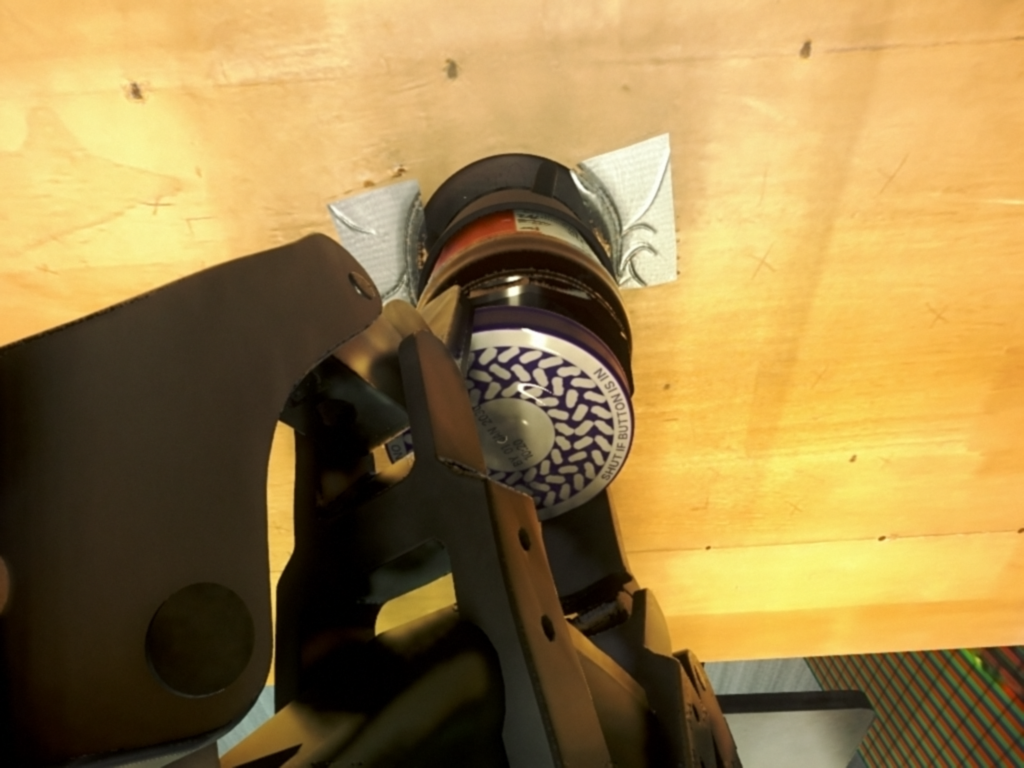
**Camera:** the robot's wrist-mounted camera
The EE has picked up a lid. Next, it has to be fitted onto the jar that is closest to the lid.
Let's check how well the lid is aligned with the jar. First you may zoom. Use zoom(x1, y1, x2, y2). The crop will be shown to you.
zoom(290, 130, 680, 520)
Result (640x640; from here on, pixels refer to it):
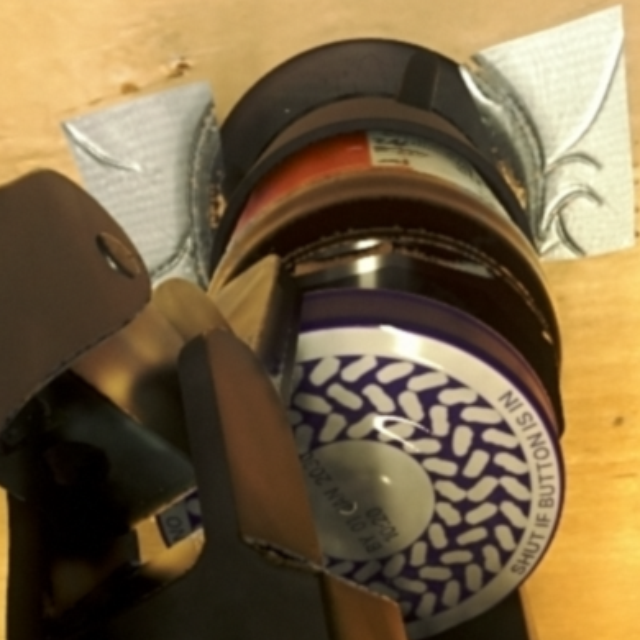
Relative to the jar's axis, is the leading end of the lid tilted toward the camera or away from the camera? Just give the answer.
Toward
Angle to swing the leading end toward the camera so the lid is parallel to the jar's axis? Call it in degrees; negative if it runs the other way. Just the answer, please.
-4
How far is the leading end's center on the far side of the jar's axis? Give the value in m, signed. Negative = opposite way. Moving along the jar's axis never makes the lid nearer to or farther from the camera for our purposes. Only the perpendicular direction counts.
+0.0061
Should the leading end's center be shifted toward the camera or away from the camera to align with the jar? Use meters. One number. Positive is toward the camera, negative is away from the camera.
+0.0061
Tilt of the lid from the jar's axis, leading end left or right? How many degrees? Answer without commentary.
Right, 1°
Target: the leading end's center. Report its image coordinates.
(358, 472)
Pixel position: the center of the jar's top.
(387, 427)
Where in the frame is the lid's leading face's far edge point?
(369, 613)
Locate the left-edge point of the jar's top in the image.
(209, 438)
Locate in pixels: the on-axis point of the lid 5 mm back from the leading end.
(358, 490)
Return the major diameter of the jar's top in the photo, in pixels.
358 px
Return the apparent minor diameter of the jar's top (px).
310 px
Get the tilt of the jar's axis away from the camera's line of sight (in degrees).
29°
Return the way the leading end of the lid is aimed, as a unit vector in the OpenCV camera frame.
[0.00, -0.53, 0.85]
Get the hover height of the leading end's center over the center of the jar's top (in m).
0.0035 m
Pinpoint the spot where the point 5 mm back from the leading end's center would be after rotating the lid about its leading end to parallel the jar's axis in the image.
(358, 488)
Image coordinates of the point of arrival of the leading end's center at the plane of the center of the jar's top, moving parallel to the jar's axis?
(357, 461)
